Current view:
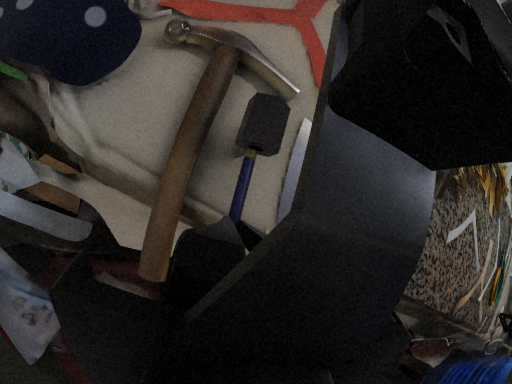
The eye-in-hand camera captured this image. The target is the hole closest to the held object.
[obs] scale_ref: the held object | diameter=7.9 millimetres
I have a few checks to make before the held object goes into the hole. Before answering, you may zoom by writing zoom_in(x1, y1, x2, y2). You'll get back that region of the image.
zoom_in(200, 130, 300, 230)
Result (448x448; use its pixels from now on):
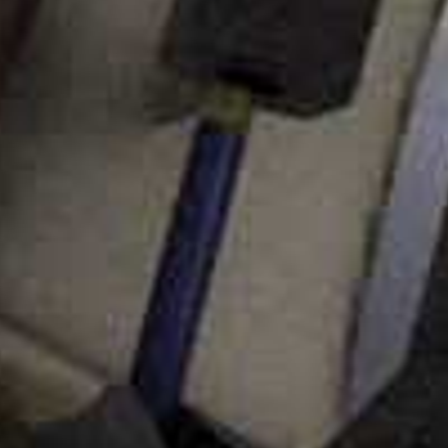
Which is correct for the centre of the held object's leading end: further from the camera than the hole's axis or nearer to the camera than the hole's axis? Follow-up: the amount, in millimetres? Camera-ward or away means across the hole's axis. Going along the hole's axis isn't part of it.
Unclear from this view: probably between 0.0 mm and 10.0 mm further. I'd look again from closer, or from another side.
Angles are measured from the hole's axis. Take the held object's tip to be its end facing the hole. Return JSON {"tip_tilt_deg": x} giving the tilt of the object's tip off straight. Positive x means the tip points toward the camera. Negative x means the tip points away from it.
{"tip_tilt_deg": -8.0}
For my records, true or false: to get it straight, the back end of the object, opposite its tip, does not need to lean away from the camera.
False
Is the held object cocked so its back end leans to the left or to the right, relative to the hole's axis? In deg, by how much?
Right, 1.8 degrees
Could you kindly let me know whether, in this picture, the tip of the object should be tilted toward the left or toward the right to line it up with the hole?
The tip should be tilted toward the right.
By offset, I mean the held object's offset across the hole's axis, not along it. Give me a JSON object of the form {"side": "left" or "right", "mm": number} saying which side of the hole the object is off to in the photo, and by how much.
{"side": "left", "mm": 2.2}
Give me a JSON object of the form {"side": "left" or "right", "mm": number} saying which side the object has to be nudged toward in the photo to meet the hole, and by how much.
{"side": "right", "mm": 2.2}
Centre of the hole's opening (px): [251, 83]
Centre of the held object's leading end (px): [232, 93]
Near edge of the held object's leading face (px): [235, 82]
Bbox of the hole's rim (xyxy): [217, 68, 284, 96]
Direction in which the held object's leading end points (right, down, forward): [0.23, -0.94, 0.25]
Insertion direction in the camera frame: [0.28, -0.95, 0.12]
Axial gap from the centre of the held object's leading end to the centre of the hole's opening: 1.6 mm
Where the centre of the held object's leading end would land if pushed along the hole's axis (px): [235, 83]
